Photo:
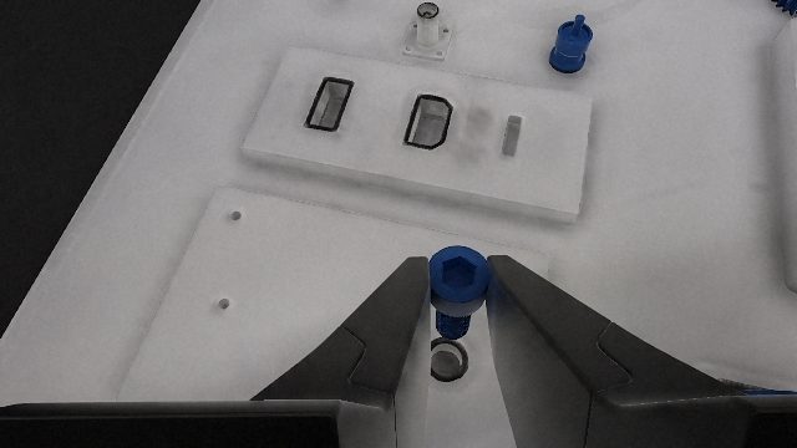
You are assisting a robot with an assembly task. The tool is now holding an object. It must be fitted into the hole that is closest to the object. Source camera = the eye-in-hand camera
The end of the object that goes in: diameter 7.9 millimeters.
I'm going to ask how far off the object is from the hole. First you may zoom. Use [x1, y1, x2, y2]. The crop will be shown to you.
[370, 230, 530, 390]
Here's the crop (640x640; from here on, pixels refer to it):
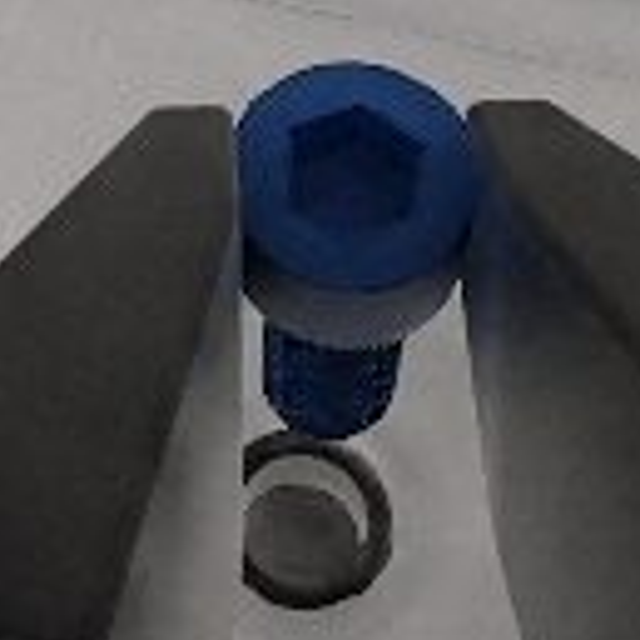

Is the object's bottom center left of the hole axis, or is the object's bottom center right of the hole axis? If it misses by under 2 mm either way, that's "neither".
neither

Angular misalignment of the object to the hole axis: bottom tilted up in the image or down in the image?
Down

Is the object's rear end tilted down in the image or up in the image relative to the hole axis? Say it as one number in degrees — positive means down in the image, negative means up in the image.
-4

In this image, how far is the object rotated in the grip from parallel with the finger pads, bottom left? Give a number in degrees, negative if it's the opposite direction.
0

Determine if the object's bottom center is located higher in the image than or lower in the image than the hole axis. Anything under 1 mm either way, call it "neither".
Higher
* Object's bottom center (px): x=328, y=377
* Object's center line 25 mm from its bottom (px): x=349, y=195
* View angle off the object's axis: 21°
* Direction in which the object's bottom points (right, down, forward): [0.04, 0.52, 0.86]
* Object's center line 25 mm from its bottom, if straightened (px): x=355, y=226
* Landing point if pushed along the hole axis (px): x=308, y=495
